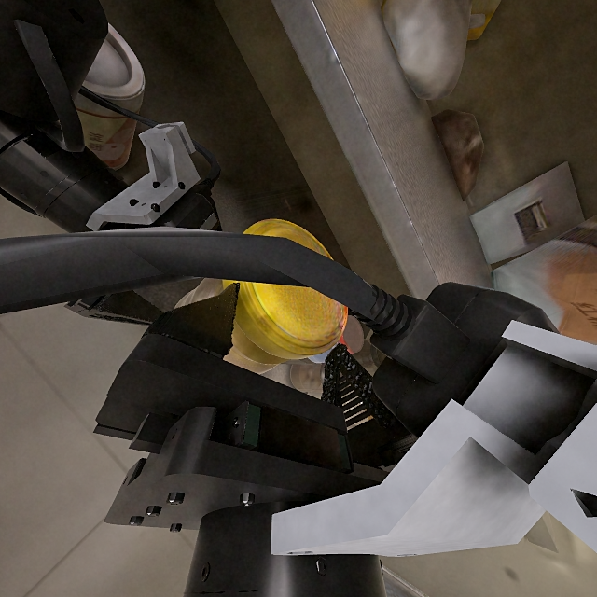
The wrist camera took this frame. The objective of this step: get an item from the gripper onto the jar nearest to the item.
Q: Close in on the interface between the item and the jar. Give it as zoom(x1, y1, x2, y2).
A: zoom(140, 170, 390, 420)
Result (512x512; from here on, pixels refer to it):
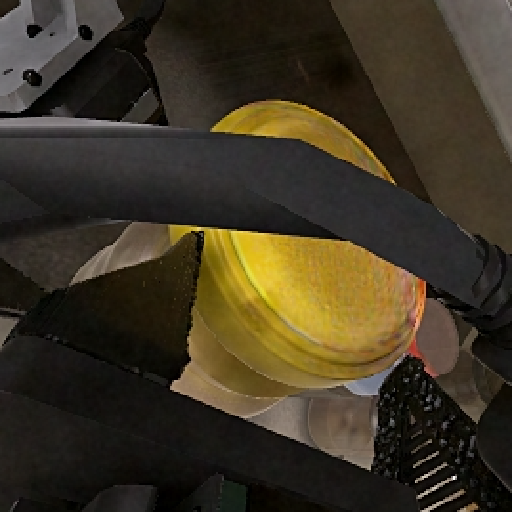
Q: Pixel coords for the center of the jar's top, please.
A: (275, 281)
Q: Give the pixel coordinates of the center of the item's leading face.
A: (304, 246)
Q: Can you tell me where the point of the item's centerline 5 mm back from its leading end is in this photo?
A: (312, 242)
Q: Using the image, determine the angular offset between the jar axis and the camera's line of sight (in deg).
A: 38 degrees
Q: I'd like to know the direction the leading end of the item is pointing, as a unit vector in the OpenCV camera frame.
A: [-0.63, 0.32, 0.70]
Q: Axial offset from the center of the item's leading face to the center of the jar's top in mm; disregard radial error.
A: 35.0 mm
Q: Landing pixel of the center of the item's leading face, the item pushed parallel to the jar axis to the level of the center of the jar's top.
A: (259, 265)
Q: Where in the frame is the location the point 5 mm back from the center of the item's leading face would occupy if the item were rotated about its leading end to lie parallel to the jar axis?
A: (312, 243)
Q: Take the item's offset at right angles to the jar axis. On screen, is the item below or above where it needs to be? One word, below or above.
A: above
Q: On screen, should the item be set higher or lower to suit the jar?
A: lower
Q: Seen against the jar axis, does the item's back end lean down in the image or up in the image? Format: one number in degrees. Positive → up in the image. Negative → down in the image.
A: 5
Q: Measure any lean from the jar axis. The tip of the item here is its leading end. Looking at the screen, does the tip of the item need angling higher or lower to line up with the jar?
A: Higher
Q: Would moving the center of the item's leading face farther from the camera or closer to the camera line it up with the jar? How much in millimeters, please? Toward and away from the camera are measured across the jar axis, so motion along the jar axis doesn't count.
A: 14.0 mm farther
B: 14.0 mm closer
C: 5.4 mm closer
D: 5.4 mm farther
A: D
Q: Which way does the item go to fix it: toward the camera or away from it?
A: Away from the camera, 5.4 mm.
